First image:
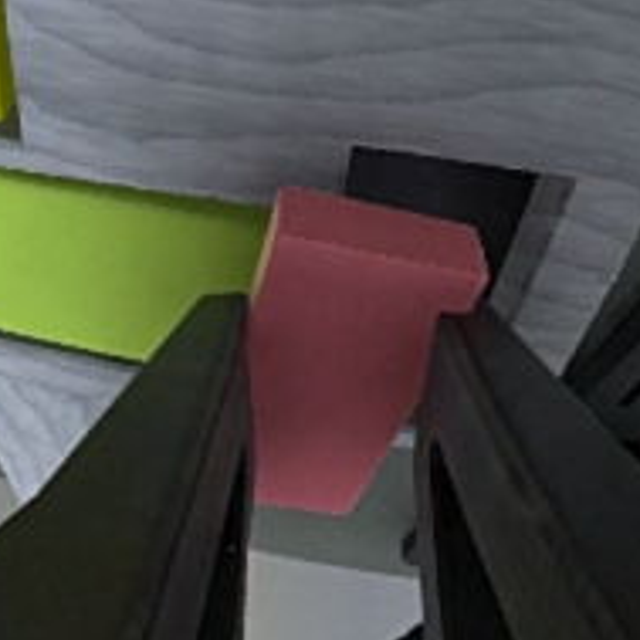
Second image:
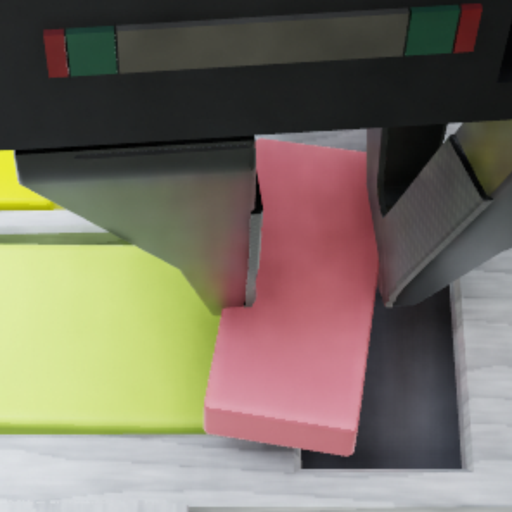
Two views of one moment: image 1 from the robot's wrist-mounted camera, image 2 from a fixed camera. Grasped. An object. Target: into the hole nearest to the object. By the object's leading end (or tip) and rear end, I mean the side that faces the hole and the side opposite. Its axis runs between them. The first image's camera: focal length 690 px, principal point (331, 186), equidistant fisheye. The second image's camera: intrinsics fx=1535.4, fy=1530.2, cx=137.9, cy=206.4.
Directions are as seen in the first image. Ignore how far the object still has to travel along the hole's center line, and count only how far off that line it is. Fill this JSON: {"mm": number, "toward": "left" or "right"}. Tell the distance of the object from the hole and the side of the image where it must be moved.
{"mm": 10.4, "toward": "right"}
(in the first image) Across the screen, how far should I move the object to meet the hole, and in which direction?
10.4 mm to the right
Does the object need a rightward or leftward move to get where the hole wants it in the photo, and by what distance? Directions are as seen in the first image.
Rightward, 10.4 mm
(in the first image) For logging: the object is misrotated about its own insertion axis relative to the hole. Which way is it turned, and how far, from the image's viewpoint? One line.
clockwise 8 degrees
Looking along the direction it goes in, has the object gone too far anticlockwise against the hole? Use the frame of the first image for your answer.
No
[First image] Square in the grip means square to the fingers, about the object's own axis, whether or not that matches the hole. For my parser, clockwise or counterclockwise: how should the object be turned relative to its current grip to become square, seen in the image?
counterclockwise
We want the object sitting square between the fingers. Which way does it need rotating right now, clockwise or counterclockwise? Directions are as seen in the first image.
It needs rotating counterclockwise, by 14°.
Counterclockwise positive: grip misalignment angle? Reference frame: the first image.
-14°
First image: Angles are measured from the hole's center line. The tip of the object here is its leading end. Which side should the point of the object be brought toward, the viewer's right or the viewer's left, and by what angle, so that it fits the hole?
The viewer's right, 5°
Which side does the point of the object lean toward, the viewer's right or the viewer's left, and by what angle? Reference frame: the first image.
The viewer's left, 5°
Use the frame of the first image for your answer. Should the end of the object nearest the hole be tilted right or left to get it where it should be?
right
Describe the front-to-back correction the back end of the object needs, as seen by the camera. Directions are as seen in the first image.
Leaning away from the camera
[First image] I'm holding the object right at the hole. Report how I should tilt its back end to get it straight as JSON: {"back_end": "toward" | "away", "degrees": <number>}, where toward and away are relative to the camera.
{"back_end": "away", "degrees": 4}
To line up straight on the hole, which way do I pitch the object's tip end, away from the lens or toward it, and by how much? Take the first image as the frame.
Toward the lens, 4°
